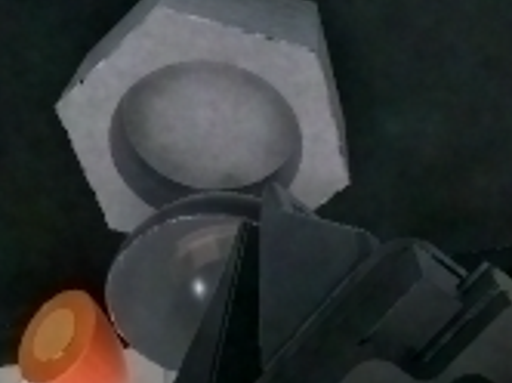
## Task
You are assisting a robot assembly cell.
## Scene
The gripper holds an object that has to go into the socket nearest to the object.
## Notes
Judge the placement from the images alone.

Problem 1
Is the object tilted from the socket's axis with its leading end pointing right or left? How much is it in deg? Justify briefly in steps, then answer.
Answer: Leading end at (230,231)
10 mm back along its center line: (226,257)
If it were straight, that would be at (227,256)
The difference has a component of 0.1 px left
At about 4.12 px/mm, that's 0.1 / 4.12 = 0.0 mm
Its rear end leans asin(0.0 / 10) = 0° that way
=> 0°
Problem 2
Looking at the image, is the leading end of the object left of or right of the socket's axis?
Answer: Right
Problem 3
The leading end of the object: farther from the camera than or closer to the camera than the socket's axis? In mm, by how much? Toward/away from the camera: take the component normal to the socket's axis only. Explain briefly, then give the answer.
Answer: Leading end at (230,231), socket at (205,147)
Gap along the axis ≈ 7.8 mm
Pushed straight in, it lands at (233,213)
Its miss has a component of 60.4 px farther from the camera
Scale that way ≈ 3.24 px/mm
Offset = 60.4 / 3.24 = 18.6 mm
=> 18.6 mm farther
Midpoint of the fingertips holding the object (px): (280,209)
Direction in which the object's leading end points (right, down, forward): [0.03, -0.53, 0.85]
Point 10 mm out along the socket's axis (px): (200,168)
